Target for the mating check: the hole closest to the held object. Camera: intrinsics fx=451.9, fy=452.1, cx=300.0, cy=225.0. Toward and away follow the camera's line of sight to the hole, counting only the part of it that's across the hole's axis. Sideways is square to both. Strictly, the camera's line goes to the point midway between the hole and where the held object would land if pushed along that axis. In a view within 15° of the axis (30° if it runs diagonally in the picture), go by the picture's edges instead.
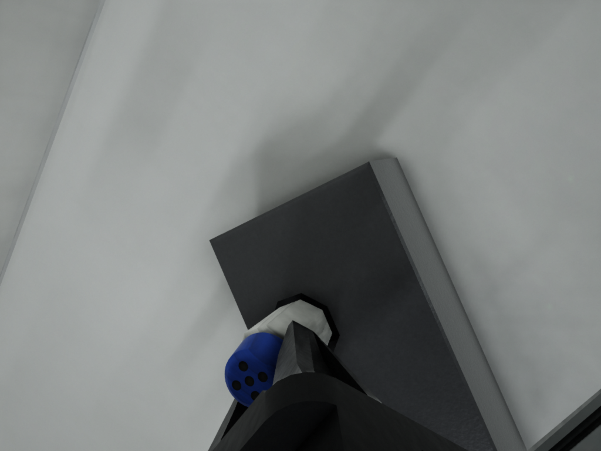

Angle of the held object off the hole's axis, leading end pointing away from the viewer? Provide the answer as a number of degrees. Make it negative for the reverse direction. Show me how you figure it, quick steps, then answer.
If it were straight, the held object would be seen about 35° from end-on
It's seen about 27° from end-on
Its rear end leans 35 - 27 = 8° toward the viewer, so its leading end points away from the viewer
So: 8
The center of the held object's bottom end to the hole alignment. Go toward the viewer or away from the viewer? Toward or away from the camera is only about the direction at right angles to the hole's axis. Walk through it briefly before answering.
Leading end at [302, 329], hole at [303, 330]
Gap along the axis ≈ 4.0 mm
Pushed straight in, it lands at [307, 325]
Its miss has a component of 6.0 px toward the viewer
Scale that way ≈ 2.16 px/mm
Offset = 6.0 / 2.16 = 2.8 mm
So: away
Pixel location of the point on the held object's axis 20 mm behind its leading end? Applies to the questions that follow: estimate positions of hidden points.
[283, 348]
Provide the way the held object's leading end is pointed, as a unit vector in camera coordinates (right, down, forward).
[0.33, -0.10, 0.94]
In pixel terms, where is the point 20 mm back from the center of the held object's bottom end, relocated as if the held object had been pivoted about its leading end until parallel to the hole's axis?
[277, 351]
